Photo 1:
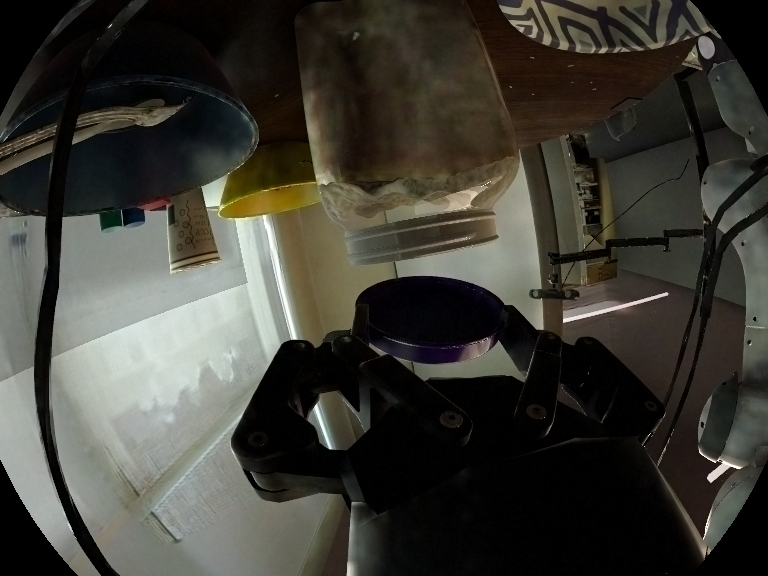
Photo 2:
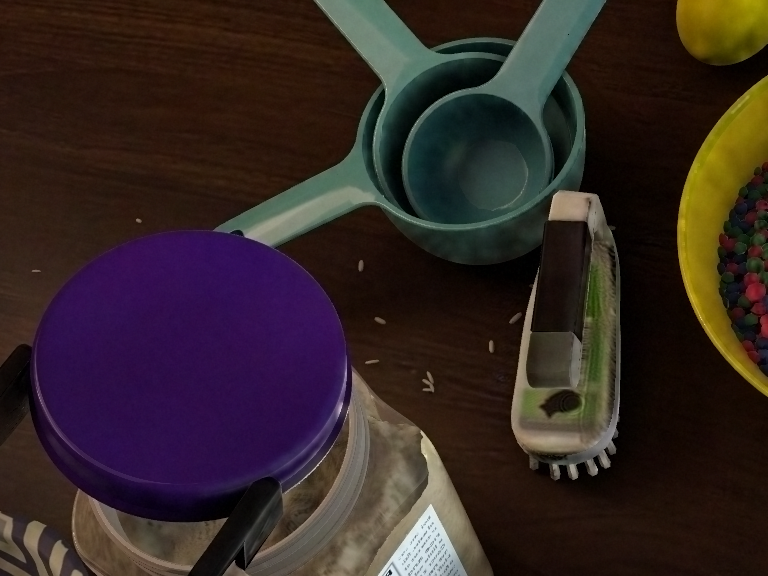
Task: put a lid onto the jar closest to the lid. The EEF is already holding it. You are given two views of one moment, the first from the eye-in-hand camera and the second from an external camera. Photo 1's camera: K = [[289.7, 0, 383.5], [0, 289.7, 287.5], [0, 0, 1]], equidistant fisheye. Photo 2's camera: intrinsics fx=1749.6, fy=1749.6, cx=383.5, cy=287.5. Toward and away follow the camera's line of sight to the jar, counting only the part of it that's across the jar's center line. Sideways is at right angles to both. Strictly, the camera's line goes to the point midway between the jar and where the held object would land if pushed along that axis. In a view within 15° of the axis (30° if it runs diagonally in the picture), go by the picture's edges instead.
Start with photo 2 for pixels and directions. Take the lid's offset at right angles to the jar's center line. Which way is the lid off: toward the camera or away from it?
Away from the camera, 2.5 mm.

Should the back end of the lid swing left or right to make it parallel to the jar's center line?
Left

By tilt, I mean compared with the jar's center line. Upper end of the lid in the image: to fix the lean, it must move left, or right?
left
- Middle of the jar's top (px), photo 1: (423, 251)
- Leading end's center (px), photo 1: (432, 301)
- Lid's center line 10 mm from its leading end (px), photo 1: (431, 316)
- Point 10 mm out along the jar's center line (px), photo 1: (426, 267)
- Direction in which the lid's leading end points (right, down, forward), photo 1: [0.00, -0.92, -0.38]
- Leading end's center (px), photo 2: (191, 379)
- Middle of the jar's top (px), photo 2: (218, 437)
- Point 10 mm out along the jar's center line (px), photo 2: (208, 424)
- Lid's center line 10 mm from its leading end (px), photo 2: (189, 361)
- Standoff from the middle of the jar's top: 32.1 mm
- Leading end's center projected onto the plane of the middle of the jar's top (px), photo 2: (223, 425)
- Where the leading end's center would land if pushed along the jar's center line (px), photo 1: (423, 250)
